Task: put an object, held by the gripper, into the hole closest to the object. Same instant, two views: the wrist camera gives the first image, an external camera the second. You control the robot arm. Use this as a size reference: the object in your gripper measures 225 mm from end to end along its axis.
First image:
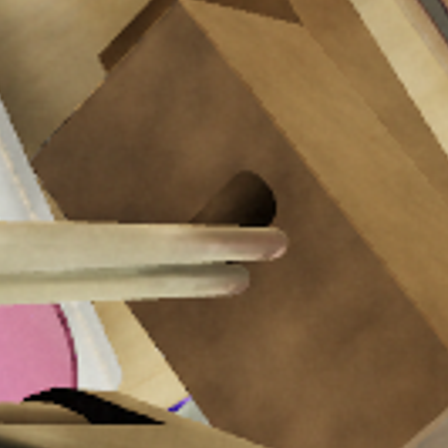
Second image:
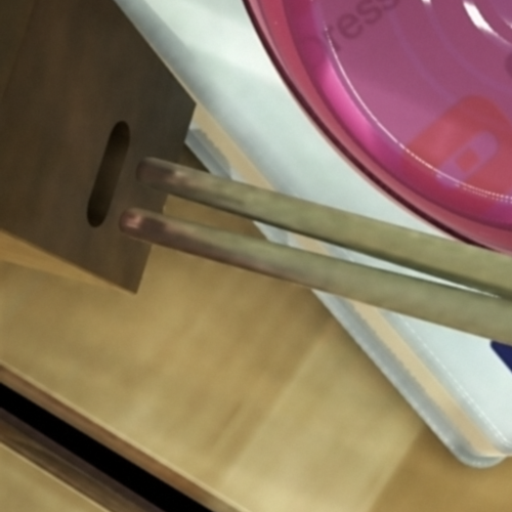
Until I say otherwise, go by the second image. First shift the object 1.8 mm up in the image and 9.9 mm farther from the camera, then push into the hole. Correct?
No. Tilt the object's tail end 3° farther from the camera, pivoting on its leading end. Then make that move, and guide it straight in.
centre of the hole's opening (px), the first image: x=228, y=223
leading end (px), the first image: x=258, y=261
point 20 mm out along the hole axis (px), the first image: x=142, y=216
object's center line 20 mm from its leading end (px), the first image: x=177, y=262
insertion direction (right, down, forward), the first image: [0.61, 0.01, 0.79]
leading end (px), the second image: x=130, y=194
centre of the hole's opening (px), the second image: x=109, y=174
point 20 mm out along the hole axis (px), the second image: x=250, y=212
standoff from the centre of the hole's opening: 6.9 mm
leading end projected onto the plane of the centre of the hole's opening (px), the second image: x=79, y=180
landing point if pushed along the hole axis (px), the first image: x=286, y=262
